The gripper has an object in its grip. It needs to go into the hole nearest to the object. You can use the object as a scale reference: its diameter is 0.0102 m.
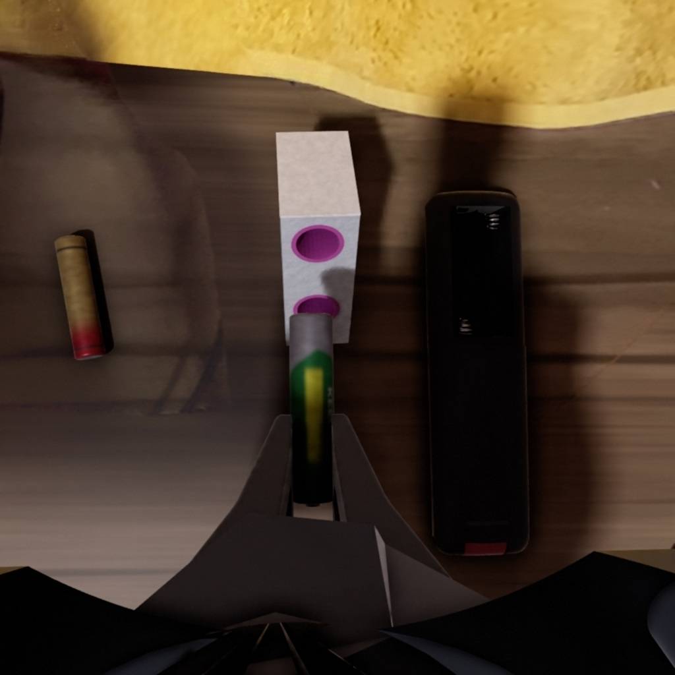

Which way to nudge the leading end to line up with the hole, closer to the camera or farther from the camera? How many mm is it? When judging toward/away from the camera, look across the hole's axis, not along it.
Farther, 5 mm

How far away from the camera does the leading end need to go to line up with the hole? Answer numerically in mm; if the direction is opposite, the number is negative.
5

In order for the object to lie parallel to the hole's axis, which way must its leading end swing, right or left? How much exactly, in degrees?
Left, 4.2°

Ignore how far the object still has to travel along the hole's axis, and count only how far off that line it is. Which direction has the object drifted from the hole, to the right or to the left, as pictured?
It has drifted to the left.

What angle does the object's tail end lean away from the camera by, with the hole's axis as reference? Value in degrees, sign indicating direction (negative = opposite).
30.6

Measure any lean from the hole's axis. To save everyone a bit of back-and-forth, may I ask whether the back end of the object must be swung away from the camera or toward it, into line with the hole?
Toward

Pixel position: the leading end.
(310, 314)

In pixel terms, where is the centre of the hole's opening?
(317, 244)

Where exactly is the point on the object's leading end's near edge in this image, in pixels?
(309, 311)

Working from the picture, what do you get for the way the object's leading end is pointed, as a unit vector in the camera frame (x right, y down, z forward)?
[-0.02, -1.00, 0.09]

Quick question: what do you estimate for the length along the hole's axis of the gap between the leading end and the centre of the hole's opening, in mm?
28 mm

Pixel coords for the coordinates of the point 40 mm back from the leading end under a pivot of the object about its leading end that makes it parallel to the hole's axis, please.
(323, 472)

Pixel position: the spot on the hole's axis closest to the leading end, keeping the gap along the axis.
(325, 327)

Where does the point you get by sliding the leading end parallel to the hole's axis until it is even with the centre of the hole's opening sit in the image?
(304, 231)
